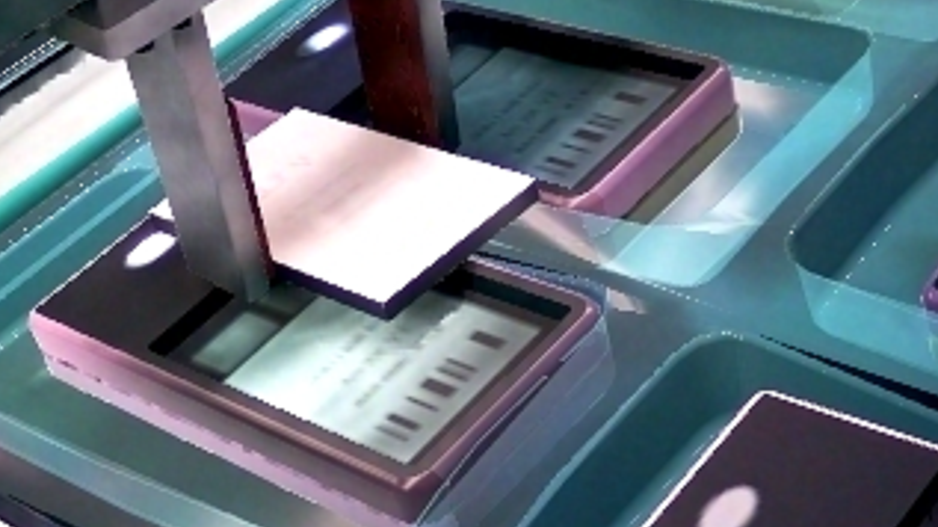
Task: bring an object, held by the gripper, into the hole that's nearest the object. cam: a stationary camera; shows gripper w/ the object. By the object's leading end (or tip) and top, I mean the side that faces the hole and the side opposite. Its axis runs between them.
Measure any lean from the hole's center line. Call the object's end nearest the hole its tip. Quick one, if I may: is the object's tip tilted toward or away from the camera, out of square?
Toward

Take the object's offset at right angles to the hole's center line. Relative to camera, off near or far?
Far

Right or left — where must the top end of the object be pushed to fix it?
It must be pushed to the left.

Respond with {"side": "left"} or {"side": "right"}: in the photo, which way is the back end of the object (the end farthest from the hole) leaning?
{"side": "right"}
